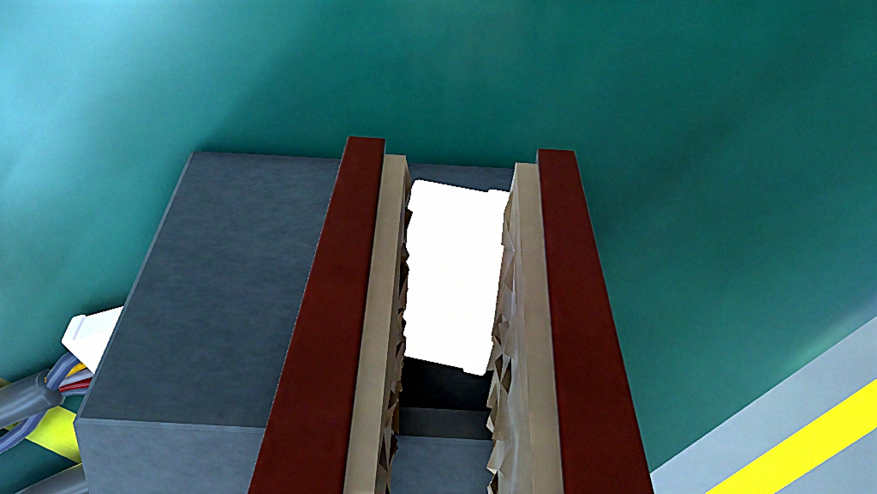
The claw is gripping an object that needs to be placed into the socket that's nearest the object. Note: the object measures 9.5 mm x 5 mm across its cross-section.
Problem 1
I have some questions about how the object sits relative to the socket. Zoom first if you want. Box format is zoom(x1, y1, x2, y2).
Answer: zoom(240, 144, 590, 494)
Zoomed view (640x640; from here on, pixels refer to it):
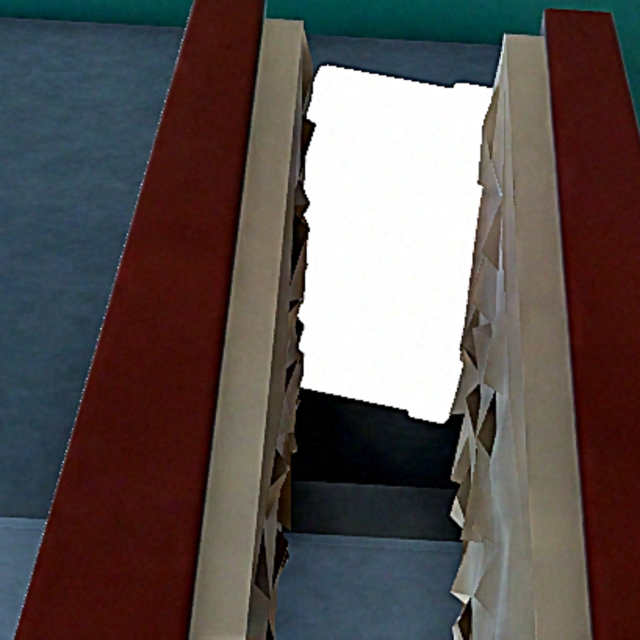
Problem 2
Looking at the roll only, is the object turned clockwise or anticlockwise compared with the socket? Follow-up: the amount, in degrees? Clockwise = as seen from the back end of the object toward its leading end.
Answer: 11 degrees clockwise
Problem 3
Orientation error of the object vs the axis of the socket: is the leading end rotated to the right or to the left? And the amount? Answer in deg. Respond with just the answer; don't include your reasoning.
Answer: 1 degree left
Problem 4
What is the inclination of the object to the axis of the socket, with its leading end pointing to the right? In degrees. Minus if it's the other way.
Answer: -1
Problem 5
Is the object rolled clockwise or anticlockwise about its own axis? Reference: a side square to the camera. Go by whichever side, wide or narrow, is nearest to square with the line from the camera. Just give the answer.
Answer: clockwise
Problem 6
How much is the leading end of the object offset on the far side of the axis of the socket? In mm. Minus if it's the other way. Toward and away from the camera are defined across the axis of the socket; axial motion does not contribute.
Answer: 4.4
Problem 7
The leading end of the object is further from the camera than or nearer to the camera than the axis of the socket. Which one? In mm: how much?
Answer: 4.4 mm further
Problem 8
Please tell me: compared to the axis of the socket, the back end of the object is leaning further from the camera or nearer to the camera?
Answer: nearer
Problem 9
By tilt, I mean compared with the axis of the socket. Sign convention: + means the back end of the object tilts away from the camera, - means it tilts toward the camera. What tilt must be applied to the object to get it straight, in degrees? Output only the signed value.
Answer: +4
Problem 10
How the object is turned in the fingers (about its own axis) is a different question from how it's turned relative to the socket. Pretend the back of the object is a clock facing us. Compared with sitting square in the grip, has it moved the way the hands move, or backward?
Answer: It has moved the way the hands move, 11°.
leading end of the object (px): [374, 378]
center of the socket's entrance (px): [363, 434]
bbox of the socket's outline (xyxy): [249, 382, 472, 490]
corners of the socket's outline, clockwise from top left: [259, 382], [470, 394], [472, 490], [249, 478]
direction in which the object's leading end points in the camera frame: [-0.06, 0.76, 0.65]
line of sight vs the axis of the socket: 46 degrees
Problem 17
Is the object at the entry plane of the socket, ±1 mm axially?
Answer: yes
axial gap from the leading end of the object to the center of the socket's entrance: 0.3 mm
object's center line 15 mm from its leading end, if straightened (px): [389, 167]
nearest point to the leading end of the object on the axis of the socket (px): [363, 430]
